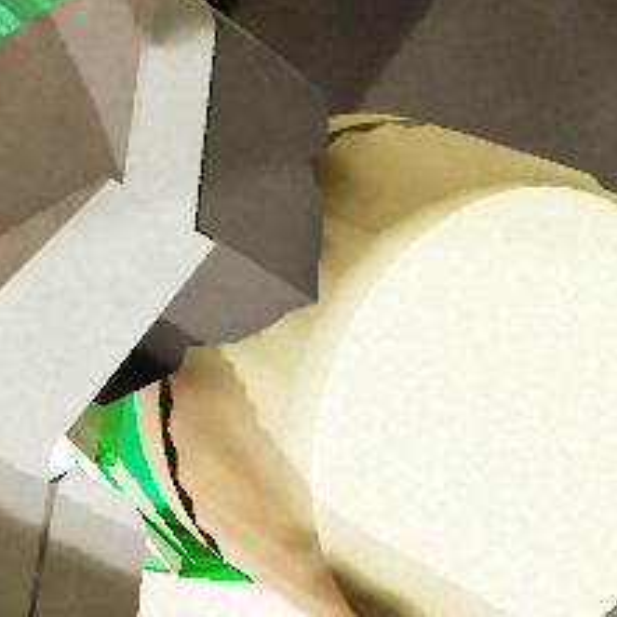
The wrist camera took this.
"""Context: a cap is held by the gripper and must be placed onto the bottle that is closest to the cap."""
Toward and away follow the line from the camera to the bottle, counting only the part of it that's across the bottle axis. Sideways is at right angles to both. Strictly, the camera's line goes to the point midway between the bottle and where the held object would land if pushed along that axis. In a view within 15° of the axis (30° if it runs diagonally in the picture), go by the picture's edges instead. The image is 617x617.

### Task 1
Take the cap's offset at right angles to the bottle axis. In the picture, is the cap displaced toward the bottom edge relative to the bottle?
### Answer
No
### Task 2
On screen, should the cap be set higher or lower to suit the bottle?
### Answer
lower
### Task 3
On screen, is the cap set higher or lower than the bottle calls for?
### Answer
higher
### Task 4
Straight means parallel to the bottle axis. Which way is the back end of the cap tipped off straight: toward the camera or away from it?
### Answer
The back end is tipped away from the camera.
